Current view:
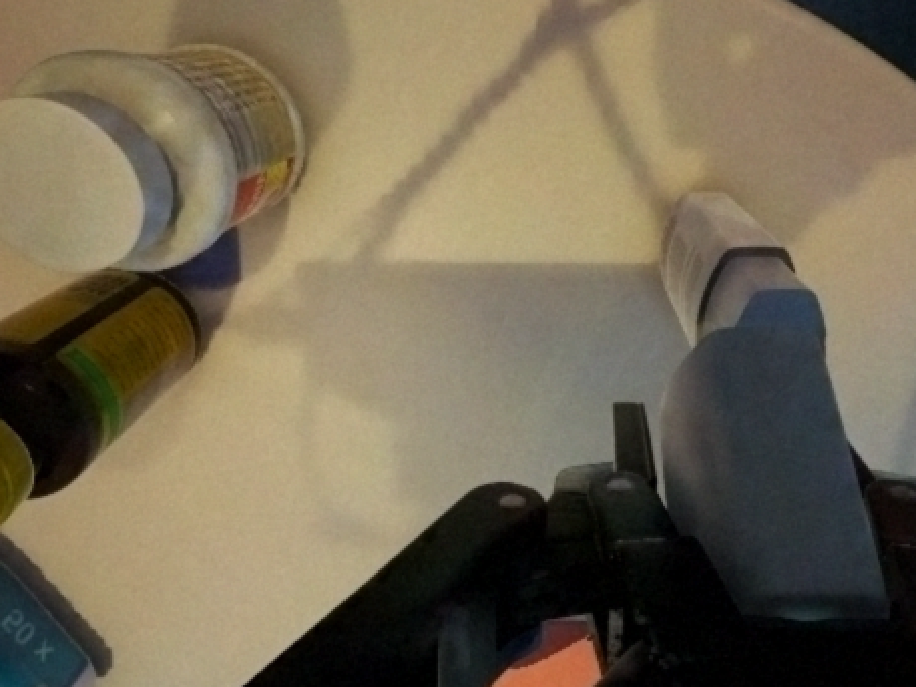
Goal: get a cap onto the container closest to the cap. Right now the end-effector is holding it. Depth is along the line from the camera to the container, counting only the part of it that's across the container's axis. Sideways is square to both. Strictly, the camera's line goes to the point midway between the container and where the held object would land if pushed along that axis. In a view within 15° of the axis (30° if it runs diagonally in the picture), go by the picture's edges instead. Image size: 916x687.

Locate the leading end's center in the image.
[738, 403]
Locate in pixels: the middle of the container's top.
[773, 366]
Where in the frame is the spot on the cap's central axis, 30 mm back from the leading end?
[766, 559]
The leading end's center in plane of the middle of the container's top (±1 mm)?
no
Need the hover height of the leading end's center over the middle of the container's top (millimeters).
42 mm
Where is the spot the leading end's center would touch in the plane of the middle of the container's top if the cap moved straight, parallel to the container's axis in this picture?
[697, 318]
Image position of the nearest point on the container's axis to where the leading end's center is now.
[834, 460]
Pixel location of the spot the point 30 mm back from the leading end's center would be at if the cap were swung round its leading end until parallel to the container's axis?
[785, 501]
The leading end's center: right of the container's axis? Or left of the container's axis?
left
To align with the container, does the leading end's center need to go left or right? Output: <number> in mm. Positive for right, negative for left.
+10
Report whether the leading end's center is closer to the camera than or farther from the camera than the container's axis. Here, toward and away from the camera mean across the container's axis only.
closer
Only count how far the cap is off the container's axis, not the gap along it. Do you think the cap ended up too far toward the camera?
Yes
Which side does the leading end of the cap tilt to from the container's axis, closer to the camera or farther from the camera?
closer
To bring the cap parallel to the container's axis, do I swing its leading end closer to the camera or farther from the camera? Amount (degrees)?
farther, 24°
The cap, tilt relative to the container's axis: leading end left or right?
right
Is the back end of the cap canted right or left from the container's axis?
left
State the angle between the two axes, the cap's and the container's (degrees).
28°
